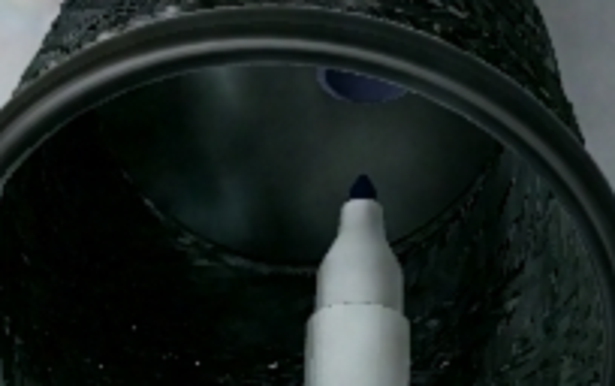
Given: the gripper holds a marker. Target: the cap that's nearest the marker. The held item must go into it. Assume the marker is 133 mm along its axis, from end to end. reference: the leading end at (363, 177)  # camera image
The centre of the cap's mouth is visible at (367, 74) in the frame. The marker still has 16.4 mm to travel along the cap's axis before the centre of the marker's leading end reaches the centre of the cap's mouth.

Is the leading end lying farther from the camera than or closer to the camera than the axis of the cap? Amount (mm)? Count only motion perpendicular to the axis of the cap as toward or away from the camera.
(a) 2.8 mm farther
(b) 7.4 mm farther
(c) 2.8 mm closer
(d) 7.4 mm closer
a
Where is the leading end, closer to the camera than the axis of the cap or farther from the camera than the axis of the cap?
farther
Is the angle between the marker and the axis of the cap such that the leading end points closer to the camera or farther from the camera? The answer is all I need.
farther
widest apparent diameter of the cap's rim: 86 px
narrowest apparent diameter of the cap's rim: 54 px
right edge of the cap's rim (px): (411, 74)
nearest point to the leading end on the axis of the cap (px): (364, 167)
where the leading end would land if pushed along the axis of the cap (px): (366, 85)
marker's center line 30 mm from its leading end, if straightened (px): (357, 355)
